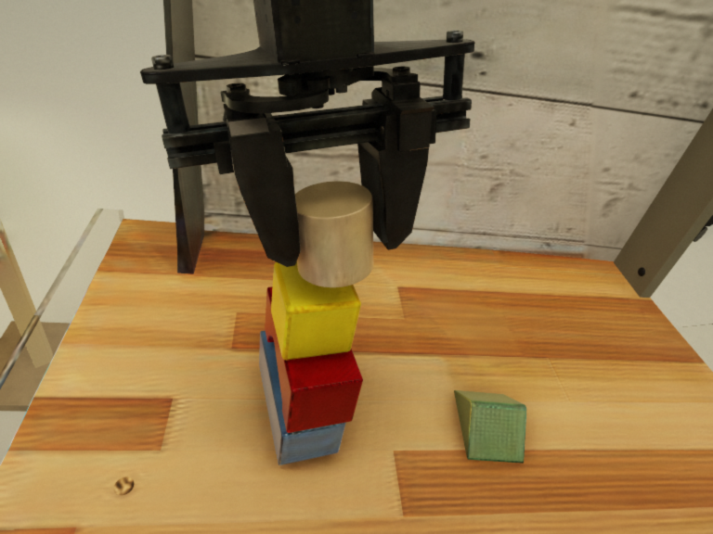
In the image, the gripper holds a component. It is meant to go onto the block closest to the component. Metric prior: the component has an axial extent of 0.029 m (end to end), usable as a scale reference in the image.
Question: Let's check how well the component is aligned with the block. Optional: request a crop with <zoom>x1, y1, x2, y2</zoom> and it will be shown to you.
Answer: <zoom>190, 150, 420, 380</zoom>
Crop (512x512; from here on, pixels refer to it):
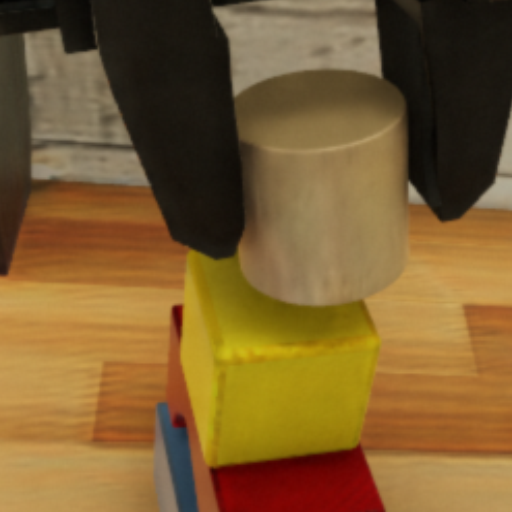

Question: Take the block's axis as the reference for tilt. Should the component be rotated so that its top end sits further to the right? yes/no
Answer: yes

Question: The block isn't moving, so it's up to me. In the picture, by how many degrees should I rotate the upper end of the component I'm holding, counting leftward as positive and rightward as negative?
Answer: -11°

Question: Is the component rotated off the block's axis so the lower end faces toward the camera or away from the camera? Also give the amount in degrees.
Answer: Toward, 6°

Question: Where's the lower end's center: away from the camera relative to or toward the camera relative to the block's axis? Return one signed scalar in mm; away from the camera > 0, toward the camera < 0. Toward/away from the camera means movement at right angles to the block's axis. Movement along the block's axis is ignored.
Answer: +1.7

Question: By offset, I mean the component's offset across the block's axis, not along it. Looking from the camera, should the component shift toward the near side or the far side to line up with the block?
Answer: Near side

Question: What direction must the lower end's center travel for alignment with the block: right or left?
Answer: Left

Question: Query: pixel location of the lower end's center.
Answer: (324, 258)

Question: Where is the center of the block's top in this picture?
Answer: (281, 290)

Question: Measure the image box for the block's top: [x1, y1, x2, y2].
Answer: [185, 232, 383, 358]

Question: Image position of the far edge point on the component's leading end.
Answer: (331, 214)

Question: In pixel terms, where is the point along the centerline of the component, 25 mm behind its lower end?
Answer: (316, 128)

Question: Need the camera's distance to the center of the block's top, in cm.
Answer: 18.8 cm

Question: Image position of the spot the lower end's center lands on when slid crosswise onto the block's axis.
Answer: (285, 259)

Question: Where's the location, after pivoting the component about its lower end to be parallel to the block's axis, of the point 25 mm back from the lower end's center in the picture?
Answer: (344, 138)

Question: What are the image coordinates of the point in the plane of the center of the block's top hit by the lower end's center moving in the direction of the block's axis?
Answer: (319, 289)
